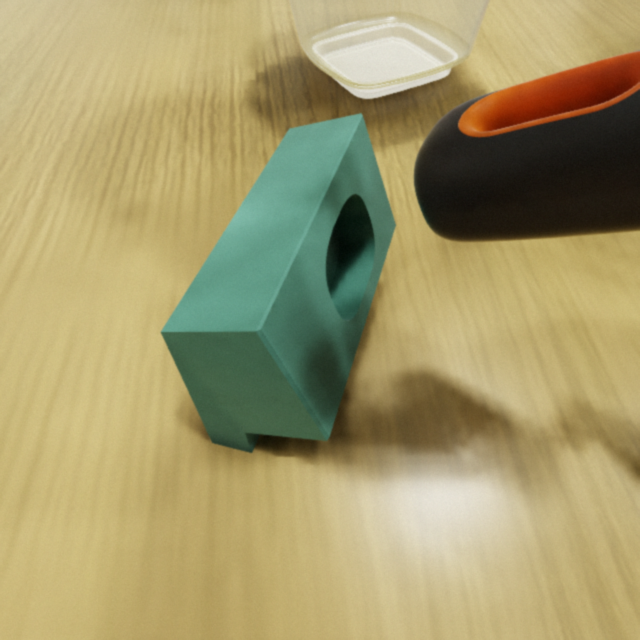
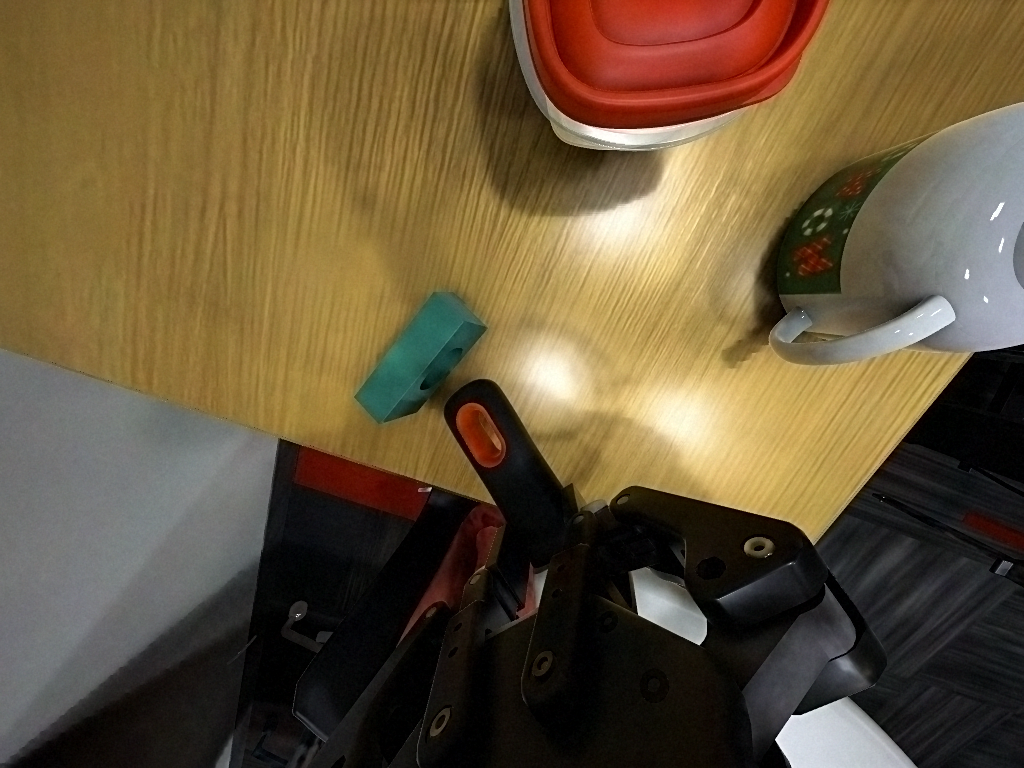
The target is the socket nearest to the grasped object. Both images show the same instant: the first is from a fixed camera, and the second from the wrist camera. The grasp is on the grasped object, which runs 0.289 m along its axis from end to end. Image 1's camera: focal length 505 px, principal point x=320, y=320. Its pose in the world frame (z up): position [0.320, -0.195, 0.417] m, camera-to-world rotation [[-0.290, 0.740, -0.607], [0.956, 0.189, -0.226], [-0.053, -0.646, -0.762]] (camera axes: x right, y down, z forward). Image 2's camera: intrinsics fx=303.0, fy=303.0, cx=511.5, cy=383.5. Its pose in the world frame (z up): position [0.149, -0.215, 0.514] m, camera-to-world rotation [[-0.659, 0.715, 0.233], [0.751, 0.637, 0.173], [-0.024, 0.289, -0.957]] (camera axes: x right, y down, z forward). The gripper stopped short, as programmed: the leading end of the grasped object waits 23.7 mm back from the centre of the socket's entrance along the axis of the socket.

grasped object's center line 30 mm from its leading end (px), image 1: x=563, y=156
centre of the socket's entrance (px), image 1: x=352, y=255
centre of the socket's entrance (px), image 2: x=441, y=369
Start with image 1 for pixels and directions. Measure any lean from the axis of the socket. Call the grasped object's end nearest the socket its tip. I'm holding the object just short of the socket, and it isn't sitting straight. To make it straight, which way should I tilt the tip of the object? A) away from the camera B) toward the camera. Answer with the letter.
B
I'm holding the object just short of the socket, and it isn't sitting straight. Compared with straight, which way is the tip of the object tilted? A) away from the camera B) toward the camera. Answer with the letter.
A
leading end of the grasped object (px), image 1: x=429, y=170
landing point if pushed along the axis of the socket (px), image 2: x=435, y=360
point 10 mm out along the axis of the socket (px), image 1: x=387, y=252
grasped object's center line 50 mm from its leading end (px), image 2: x=509, y=461
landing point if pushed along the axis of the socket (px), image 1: x=339, y=184
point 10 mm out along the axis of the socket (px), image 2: x=451, y=379
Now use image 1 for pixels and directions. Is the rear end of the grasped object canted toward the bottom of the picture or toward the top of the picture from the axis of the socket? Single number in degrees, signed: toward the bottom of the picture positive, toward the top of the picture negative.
+3
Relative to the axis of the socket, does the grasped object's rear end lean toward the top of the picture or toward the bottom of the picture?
down
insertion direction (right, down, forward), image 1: [-0.89, 0.02, 0.45]
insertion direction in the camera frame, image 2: [-0.71, -0.69, 0.12]
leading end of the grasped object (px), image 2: x=462, y=388
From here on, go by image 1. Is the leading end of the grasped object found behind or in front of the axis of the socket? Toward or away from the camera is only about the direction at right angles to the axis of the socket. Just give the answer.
in front
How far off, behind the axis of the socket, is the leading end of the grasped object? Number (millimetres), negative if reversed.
-3.9
